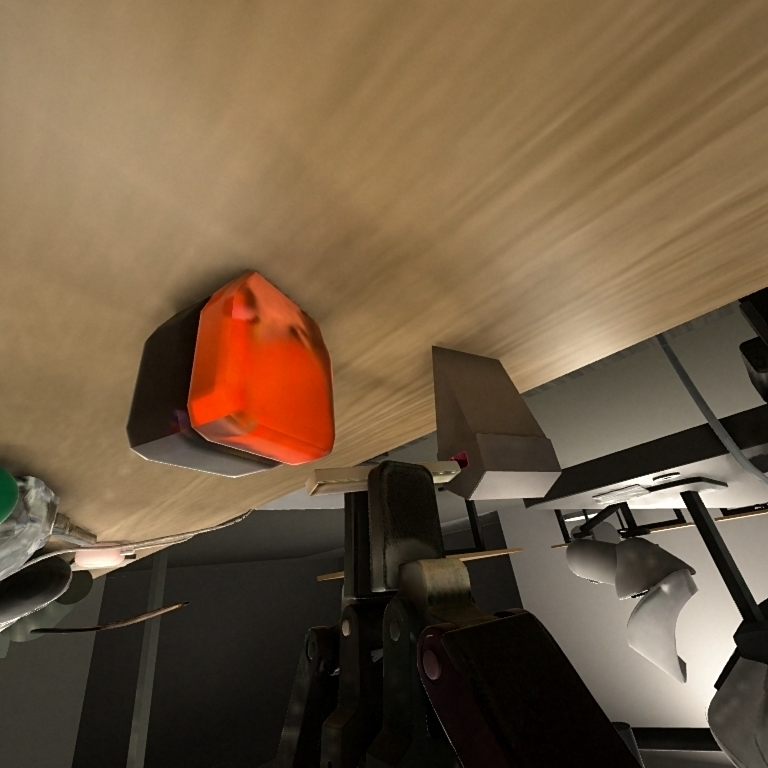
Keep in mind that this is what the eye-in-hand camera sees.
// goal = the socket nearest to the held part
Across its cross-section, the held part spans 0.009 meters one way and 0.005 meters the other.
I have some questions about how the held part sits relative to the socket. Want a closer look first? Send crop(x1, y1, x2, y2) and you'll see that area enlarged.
crop(380, 420, 480, 520)
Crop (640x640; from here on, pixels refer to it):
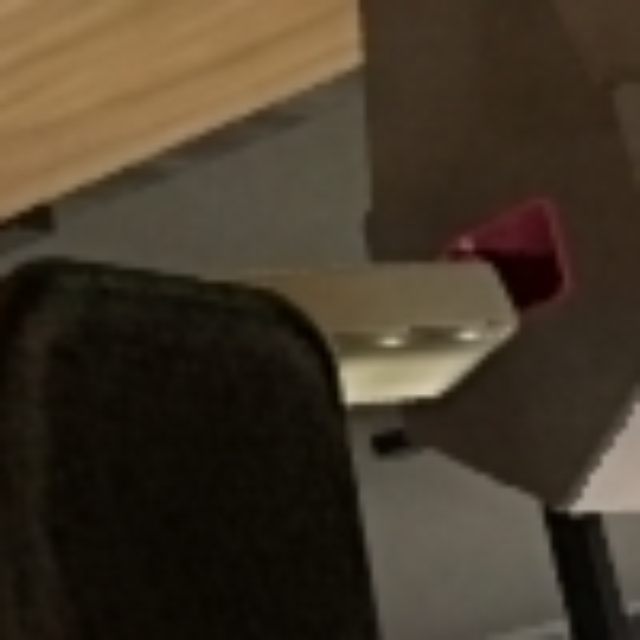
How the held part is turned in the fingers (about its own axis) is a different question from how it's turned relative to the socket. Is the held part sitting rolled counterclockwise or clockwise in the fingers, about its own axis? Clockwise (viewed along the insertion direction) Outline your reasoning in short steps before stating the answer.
Across its leading end, its midline runs from [447, 291] to [481, 363]
Square in the fingers, that would run from [452, 287] to [476, 367]
So it's rolled about 12° counterclockwise
Answer: Counterclockwise
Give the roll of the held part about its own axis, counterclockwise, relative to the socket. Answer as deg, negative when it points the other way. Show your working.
Across its leading end, its midline runs from [447, 291] to [481, 363]
Matched to the socket, that would run from [453, 287] to [476, 367]
So it's rolled about 13° counterclockwise
Answer: 13
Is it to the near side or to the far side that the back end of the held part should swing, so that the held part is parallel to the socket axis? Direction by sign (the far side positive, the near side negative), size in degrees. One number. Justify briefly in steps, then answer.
If it were straight, the held part would be seen about 49° from end-on
It's seen about 46° from end-on
Its back end leans 49 - 46 = 3° to the near side, so its leading end points to the far side
Answer: 3
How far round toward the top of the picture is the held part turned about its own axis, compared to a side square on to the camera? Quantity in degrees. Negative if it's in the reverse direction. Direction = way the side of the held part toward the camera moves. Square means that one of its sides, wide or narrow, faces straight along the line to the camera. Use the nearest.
26
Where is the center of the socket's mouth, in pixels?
[504, 270]
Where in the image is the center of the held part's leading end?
[464, 327]
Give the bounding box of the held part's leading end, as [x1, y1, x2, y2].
[406, 252, 526, 400]
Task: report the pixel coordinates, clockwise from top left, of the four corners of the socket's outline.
[446, 250], [544, 201], [566, 291], [465, 336]
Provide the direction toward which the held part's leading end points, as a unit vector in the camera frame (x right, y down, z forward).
[0.82, 0.07, 0.56]
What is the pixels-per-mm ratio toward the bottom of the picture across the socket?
16.5
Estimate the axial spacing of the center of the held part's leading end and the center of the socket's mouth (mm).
3.3
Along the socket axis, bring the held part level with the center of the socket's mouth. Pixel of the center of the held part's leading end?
[505, 327]
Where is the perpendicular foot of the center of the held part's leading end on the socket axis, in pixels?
[463, 269]
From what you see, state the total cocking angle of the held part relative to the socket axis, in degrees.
5
